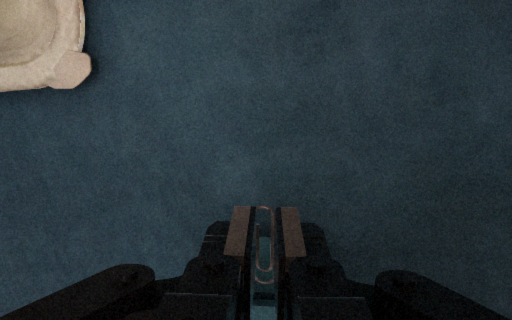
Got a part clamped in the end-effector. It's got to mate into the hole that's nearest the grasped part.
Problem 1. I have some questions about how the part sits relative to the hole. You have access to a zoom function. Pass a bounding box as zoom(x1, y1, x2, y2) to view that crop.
zoom(200, 200, 320, 320)
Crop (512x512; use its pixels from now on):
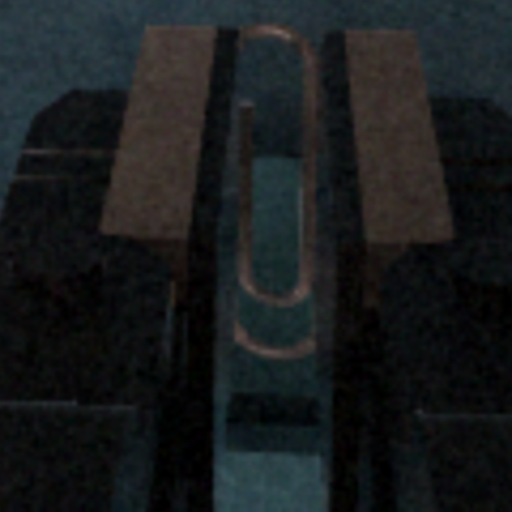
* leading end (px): (274, 358)
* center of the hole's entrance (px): (276, 409)
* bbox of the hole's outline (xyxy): [205, 392, 347, 428]
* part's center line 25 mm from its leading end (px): (277, 64)
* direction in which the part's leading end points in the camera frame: [0.00, 0.93, 0.36]
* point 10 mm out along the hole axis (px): (265, 296)
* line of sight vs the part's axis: 55°
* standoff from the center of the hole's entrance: 4.5 mm
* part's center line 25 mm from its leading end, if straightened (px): (246, 61)
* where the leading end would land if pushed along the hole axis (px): (278, 409)
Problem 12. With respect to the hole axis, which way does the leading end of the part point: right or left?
left
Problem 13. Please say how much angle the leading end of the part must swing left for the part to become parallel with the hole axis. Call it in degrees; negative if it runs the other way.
-5
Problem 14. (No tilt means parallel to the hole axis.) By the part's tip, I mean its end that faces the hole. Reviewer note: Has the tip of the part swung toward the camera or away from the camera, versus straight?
The tip has swung 2° away from the camera.
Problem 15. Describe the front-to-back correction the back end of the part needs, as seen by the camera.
Leaning away from the camera
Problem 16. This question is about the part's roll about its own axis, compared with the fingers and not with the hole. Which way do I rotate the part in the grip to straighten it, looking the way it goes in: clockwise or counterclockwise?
counterclockwise
